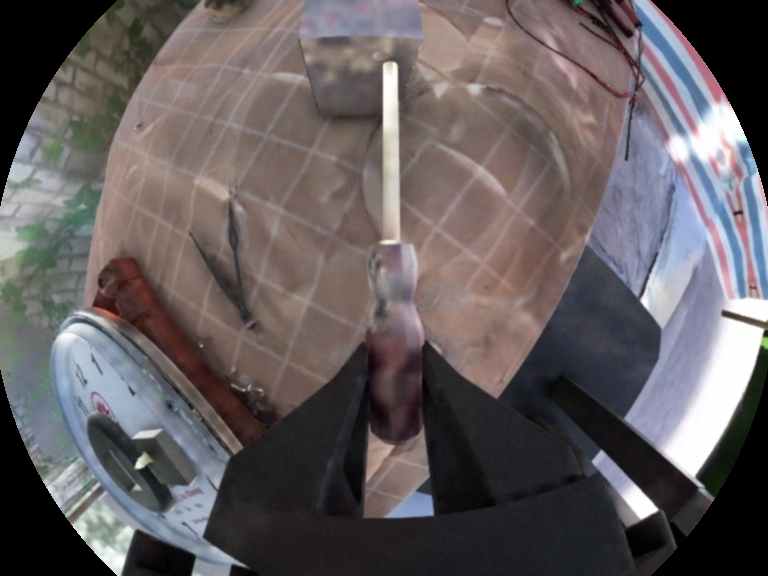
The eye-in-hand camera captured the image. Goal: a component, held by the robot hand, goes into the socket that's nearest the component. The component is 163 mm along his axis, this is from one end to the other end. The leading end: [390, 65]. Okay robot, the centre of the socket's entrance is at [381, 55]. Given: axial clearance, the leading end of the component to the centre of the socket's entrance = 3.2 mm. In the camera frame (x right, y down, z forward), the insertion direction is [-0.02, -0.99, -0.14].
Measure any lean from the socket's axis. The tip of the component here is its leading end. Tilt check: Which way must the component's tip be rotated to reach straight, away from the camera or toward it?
The tip must be rotated 2° toward the camera.
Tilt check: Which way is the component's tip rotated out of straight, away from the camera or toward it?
The tip is rotated 2° away from the camera.
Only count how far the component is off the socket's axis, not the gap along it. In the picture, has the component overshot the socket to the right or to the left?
It has overshot to the right.
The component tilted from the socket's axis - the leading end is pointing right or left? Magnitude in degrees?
1° left
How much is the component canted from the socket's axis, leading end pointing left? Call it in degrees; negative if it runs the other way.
1
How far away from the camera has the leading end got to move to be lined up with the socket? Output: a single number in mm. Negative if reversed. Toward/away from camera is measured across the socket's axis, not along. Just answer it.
-3.6
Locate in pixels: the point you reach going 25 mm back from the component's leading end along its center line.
[392, 108]
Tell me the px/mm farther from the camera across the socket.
1.3
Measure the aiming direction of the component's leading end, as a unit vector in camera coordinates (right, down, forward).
[-0.03, -0.99, -0.11]
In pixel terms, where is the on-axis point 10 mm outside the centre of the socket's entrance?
[381, 72]
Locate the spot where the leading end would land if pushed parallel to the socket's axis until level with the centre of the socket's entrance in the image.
[389, 60]
